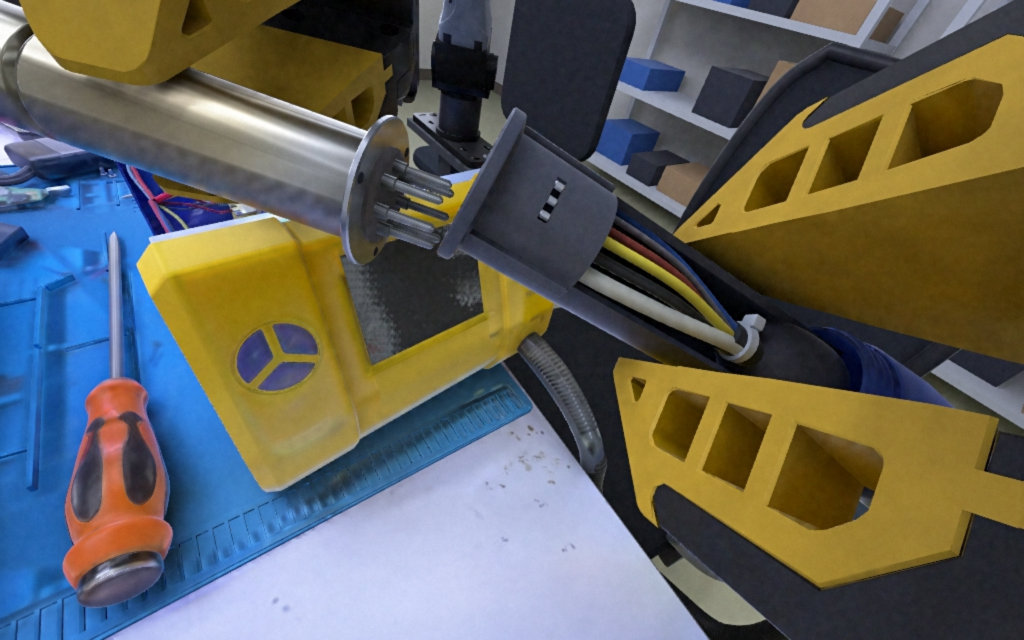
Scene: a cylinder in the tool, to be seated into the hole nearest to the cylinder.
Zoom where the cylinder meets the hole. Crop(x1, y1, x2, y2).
crop(190, 0, 640, 450)
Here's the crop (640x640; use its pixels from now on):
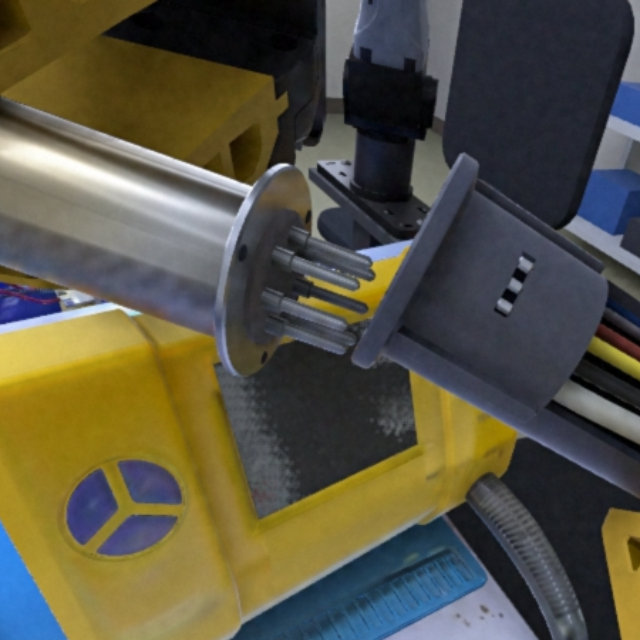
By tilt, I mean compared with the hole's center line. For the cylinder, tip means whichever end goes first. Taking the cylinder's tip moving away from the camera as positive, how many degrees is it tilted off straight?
-8°
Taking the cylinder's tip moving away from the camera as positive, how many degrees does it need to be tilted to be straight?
8°
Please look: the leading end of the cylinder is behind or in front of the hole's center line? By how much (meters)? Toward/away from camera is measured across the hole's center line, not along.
Unclear from this view: somewhere between 0.010 m in front and 0.005 m behind. I'd look again from closer, or from another side.
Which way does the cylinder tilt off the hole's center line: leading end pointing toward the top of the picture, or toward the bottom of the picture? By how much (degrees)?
11 degrees up
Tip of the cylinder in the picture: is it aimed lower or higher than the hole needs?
higher
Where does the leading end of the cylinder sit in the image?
(360, 308)
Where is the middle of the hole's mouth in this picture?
(403, 260)
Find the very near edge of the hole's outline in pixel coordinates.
(405, 256)
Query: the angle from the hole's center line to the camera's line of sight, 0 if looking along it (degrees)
90
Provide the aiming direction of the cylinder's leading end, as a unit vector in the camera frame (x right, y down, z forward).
[0.95, 0.32, 0.06]
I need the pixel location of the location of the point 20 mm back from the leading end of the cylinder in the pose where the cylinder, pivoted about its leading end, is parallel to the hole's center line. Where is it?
(223, 229)
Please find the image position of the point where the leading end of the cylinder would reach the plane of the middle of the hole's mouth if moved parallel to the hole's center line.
(374, 315)
